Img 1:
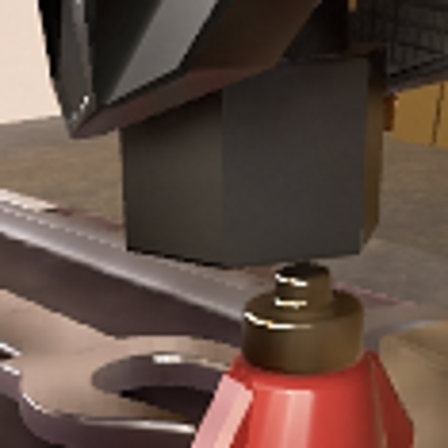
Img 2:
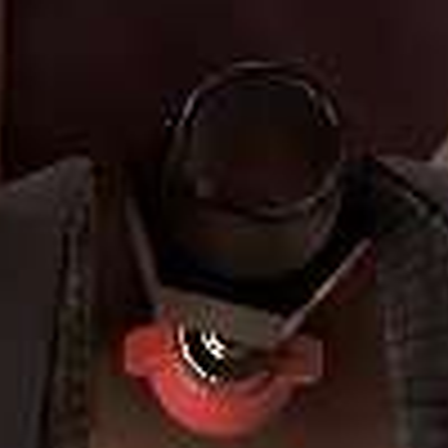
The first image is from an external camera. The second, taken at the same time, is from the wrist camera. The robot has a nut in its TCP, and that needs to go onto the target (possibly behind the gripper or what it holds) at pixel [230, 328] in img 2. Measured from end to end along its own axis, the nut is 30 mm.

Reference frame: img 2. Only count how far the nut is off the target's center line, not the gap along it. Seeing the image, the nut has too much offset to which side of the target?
The right
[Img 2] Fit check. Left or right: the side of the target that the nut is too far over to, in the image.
Right
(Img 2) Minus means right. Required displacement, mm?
1.0 mm
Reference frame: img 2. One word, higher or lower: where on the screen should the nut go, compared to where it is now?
lower
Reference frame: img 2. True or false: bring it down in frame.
True
